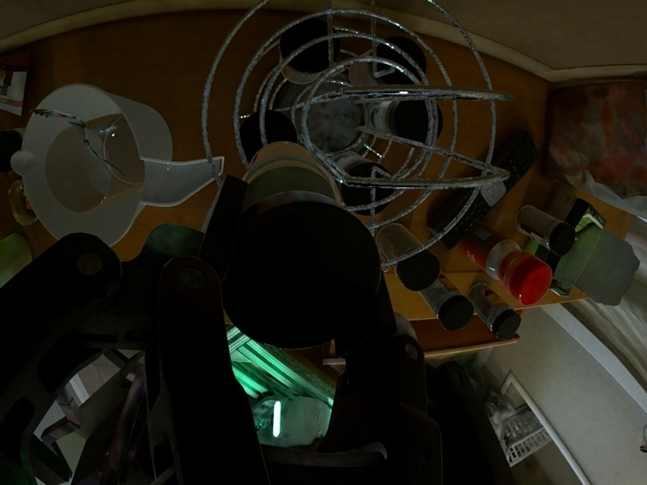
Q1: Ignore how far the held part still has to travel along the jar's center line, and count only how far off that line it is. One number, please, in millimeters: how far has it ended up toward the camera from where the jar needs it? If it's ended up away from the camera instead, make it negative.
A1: -5.6 mm
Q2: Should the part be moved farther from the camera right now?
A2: No
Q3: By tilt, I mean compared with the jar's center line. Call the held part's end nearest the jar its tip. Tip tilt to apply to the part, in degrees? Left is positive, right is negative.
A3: -7.2°
